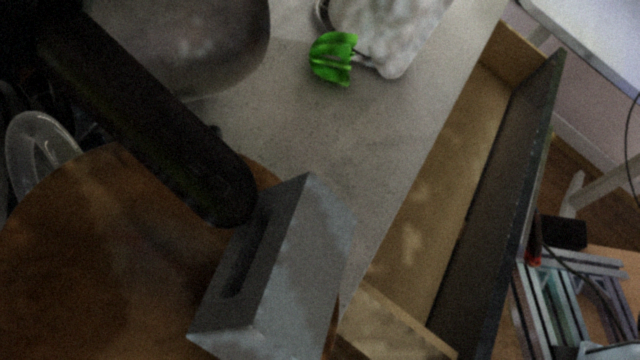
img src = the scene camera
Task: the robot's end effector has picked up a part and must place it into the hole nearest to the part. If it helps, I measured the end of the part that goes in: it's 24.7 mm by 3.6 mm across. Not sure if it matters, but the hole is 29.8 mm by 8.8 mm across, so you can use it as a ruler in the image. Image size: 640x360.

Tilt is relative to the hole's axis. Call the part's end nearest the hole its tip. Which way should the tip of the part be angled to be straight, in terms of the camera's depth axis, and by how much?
Toward the camera, 2°
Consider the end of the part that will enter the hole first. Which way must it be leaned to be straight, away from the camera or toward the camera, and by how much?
Toward the camera, 2°
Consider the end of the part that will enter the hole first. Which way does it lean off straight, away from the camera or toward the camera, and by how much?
Away from the camera, 2°
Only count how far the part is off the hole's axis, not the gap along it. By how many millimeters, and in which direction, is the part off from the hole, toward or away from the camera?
13 mm away from the camera
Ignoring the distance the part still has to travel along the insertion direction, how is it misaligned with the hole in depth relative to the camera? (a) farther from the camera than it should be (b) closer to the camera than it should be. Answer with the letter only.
a
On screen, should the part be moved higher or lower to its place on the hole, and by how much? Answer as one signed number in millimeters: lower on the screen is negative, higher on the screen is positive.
-9 mm
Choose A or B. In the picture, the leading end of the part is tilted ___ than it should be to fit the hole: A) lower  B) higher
A
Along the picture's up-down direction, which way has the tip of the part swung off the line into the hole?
Downward
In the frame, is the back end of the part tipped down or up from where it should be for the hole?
up
